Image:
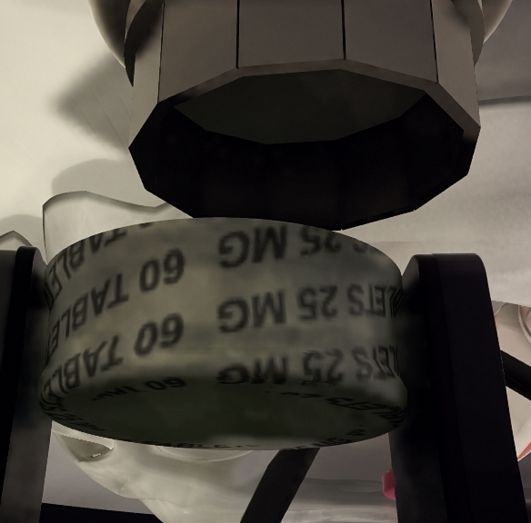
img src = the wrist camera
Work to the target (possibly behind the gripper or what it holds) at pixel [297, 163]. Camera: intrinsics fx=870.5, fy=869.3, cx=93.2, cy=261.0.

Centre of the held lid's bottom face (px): x=217, y=289
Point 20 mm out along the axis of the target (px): x=301, y=353
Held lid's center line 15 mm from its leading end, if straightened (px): x=214, y=419
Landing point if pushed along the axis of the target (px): x=219, y=228
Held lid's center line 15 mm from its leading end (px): x=216, y=421
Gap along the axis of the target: 7.7 mm
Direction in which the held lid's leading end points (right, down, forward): [0.06, -0.93, 0.36]
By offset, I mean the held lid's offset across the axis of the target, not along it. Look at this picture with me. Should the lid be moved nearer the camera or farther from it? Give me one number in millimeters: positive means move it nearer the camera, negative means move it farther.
+14.7 mm
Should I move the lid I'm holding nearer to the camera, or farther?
I should move it nearer.
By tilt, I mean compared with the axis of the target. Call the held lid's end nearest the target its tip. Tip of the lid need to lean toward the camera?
No
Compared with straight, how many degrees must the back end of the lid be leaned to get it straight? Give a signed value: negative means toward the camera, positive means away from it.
-2.8°
